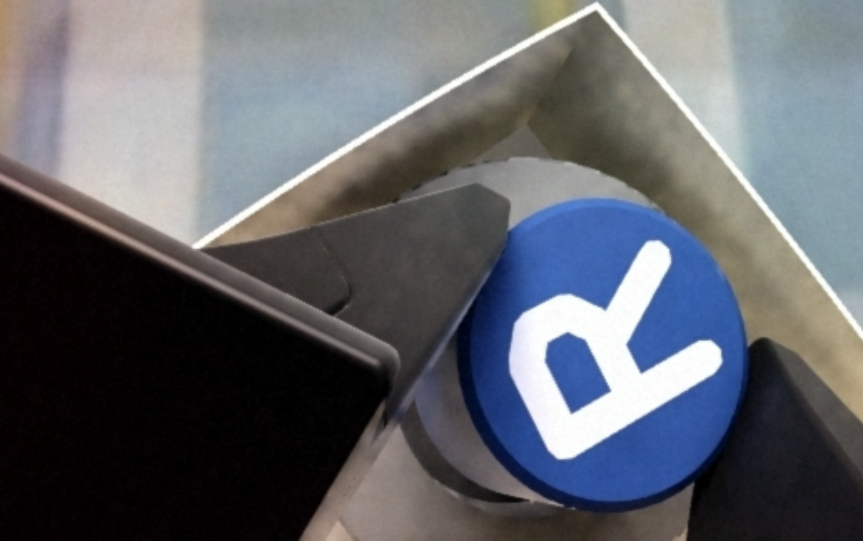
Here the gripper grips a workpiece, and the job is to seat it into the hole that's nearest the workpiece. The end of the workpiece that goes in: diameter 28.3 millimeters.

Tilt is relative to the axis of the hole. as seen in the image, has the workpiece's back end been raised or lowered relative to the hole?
it's been raised.

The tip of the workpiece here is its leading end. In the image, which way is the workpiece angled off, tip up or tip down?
Tip down

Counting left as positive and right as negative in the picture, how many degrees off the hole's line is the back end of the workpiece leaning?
-5°

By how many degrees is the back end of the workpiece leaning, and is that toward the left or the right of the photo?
5°, toward the right.

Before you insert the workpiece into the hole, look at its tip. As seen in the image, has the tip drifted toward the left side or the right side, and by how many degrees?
The left side, 5 degrees
